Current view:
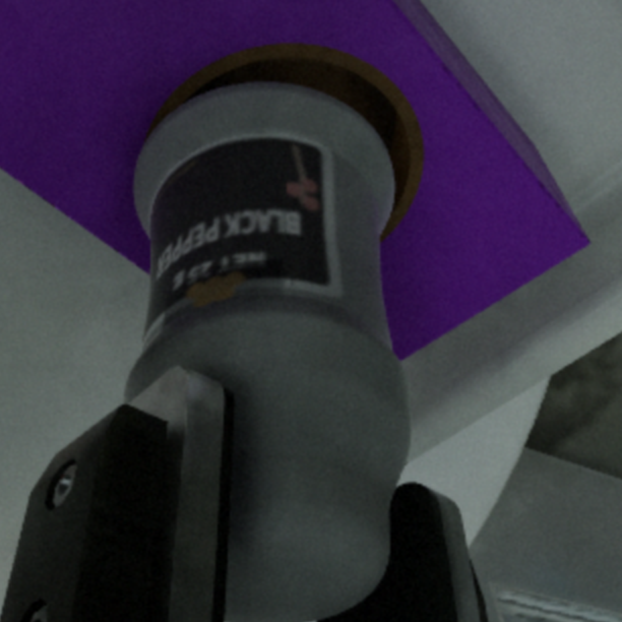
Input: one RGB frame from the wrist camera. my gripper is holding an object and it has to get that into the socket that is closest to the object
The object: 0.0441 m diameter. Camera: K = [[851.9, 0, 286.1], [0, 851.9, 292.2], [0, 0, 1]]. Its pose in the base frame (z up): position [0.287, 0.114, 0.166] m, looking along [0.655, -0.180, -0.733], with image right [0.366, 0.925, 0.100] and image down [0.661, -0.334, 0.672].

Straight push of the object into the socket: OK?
Not yet. Swing the object's tail end 4.7° right and 4.3° closer to the camera, pivoting on its leading end. Shift the object 3.7 mm right and 1.0 mm farther from the camera. Then guide it straight in.
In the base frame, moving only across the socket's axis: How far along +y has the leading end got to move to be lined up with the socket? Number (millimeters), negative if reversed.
3.3
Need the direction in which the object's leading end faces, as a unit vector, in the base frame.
[-0.05, 0.10, -0.99]
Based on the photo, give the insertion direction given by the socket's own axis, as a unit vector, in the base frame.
[0.00, 0.00, -1.00]
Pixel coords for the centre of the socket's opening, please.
[283, 175]
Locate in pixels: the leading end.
[264, 188]
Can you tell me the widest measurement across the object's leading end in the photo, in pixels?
258 px
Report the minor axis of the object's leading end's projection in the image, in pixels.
198 px
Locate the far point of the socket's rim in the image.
[297, 270]
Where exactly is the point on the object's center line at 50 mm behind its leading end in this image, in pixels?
[268, 436]
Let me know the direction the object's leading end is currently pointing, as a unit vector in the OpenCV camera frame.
[-0.03, -0.74, 0.68]
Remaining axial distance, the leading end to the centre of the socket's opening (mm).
4.3 mm
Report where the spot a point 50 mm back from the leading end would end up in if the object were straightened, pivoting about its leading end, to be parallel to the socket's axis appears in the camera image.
[295, 415]
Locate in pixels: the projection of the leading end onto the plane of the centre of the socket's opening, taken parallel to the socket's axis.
[262, 174]
